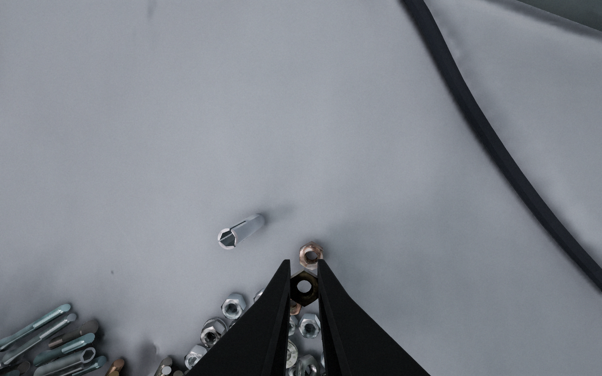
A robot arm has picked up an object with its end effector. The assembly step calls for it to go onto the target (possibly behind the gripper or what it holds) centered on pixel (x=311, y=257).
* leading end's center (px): (304, 284)
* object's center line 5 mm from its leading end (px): (304, 287)
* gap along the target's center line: 28.1 mm
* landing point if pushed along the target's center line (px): (308, 263)

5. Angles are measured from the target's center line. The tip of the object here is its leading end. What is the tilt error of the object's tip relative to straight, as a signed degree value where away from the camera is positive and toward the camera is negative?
+13°

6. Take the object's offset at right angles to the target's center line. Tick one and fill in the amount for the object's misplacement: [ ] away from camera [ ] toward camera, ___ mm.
Away from camera, 4.0 mm

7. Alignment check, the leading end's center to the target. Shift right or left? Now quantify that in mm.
1.6 mm right

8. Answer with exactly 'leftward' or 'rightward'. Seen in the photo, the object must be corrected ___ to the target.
rightward

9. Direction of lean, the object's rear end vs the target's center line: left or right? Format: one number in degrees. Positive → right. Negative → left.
4

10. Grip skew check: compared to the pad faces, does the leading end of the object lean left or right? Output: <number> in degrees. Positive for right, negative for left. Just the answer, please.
0
